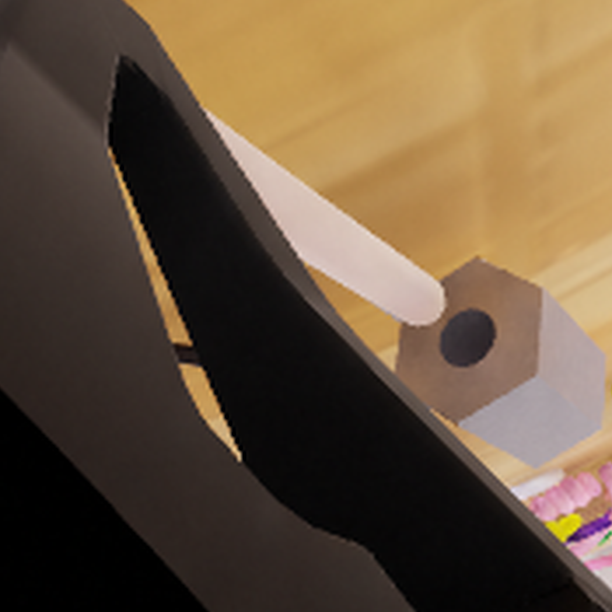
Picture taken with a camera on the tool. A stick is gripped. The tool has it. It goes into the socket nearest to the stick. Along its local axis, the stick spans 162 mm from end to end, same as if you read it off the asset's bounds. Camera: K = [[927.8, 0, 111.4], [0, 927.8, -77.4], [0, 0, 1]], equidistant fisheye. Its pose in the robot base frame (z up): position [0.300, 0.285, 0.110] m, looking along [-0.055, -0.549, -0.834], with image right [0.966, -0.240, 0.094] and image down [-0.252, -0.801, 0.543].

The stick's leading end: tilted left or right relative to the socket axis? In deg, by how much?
left, 1°

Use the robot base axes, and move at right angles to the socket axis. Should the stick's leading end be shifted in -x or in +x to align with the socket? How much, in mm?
+x, 2.5 mm

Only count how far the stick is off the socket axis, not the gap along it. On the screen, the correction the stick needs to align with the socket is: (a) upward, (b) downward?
(b) downward

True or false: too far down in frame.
False

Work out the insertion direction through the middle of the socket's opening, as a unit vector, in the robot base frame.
[0.44, -0.90, 0.00]

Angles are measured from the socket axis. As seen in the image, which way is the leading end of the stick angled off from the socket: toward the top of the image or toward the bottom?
top

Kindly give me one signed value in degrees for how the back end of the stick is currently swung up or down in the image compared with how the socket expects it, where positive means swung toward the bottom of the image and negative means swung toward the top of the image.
+4°

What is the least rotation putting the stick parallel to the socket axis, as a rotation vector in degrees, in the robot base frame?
[-4, -2, 0]

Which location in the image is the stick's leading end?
[429, 307]

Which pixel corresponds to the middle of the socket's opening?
[467, 337]

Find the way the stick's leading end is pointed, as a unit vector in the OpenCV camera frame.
[0.63, 0.57, 0.53]

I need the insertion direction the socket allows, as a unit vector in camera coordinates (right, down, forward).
[0.64, 0.61, 0.47]

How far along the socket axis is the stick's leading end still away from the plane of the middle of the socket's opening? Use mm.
3.9 mm

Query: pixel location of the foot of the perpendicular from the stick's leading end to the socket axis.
[457, 330]

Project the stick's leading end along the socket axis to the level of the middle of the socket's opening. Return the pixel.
[439, 314]

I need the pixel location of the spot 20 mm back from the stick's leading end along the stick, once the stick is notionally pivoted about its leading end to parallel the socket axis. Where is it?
[371, 260]

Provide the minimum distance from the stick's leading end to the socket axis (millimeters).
6.7 mm
